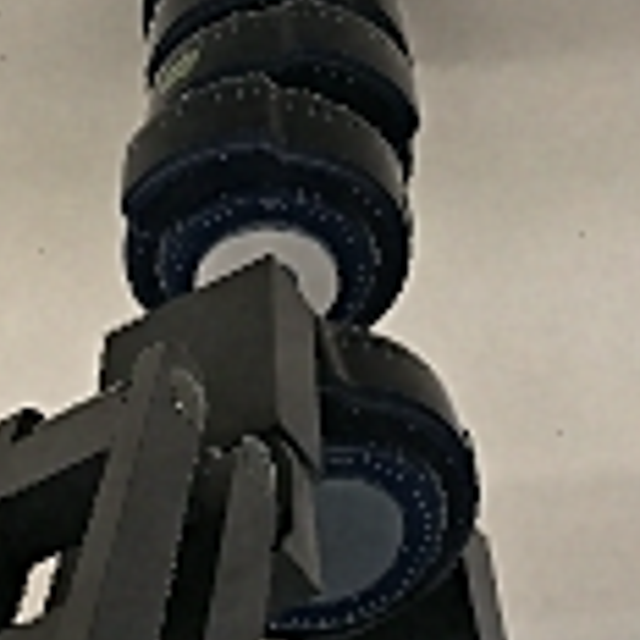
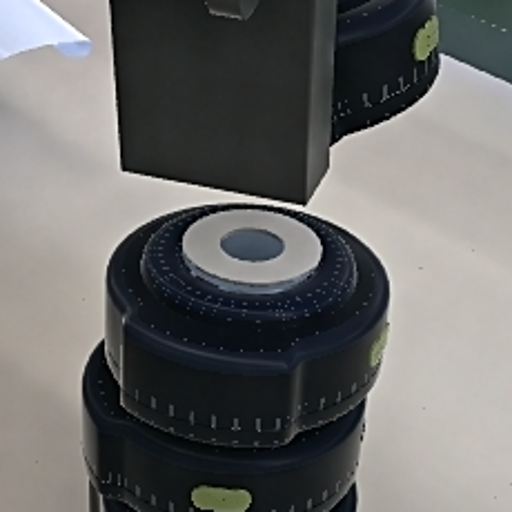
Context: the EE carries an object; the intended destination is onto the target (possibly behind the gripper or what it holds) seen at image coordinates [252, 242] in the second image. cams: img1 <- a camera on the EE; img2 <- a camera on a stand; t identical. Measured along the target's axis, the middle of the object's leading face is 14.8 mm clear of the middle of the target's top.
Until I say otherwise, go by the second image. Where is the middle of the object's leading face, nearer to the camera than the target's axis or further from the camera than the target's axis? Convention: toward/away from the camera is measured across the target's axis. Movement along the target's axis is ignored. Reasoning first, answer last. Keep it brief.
The second image: leading end at (290, 85), target at (252, 242)
The first image: leading end at (299, 444), target at (266, 286)
Let g be the gap along the axis, d the offset away from the second image's camera, and s the offset to the right in the second image
s ≈ 2.6 mm
In the second image it looks 15.9 mm out along the axis: 0.85 g + 0.52 d - 0.01 s = 15.9
In the first image it looks 2.7 mm across the axis (right is positive): 0.72 d - 0.69 s = 2.7
Solving: g = 14.9 mm, d = 6.2 mm
Final answer: further
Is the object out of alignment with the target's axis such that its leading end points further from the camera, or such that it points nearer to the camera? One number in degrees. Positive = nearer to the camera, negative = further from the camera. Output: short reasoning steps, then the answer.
If it were straight, the object would be seen about 65° from end-on
It's seen about 66° from end-on
Its back end leans 66 - 65 = 1° further from the camera, so its leading end points nearer to the camera
Final answer: 1
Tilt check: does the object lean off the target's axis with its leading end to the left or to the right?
right
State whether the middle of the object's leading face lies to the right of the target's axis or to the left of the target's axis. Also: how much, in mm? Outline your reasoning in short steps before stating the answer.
Leading end at (290, 85), target at (252, 242)
Gap along the axis ≈ 14.8 mm
Pushed straight on, it lands at (279, 213)
Its miss has a component of 25.4 px to the right
Scale that way ≈ 9.69 px/mm
Offset = 25.4 / 9.69 = 2.6 mm
Final answer: 2.6 mm right
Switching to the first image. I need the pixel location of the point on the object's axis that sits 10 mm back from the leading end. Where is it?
(317, 518)
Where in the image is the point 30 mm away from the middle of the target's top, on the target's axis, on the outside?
(272, 532)
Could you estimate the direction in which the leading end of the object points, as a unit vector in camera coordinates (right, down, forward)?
[-0.17, -0.41, 0.90]
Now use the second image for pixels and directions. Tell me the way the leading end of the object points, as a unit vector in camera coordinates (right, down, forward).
[0.14, 0.85, 0.51]
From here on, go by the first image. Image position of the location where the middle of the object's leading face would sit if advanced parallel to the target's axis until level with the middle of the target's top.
(294, 331)
